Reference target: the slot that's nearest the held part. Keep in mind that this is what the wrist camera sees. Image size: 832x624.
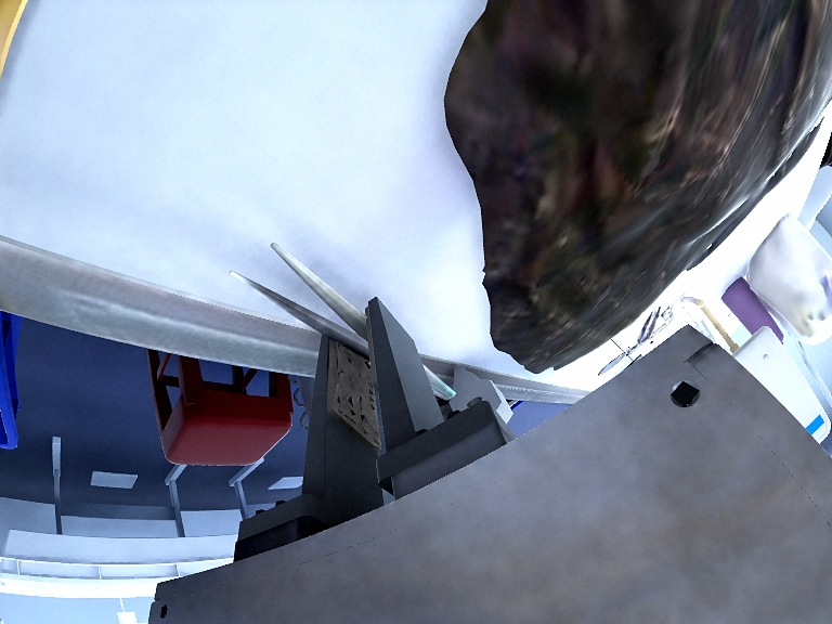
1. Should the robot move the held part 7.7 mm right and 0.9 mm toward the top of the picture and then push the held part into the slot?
Not yet. Tilt the held part's rear end 4° right and 2° toward the bottom of the picture, pivoting on its leading end. Then make that move, and guide it straight in.

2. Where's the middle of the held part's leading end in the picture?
(450, 396)

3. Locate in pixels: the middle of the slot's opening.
(474, 402)

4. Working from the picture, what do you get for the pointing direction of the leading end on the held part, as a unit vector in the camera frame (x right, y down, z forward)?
[0.45, 0.43, 0.79]

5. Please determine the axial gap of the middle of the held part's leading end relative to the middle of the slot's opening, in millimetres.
24.3 mm

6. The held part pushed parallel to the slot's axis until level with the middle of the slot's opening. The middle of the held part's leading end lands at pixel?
(462, 404)
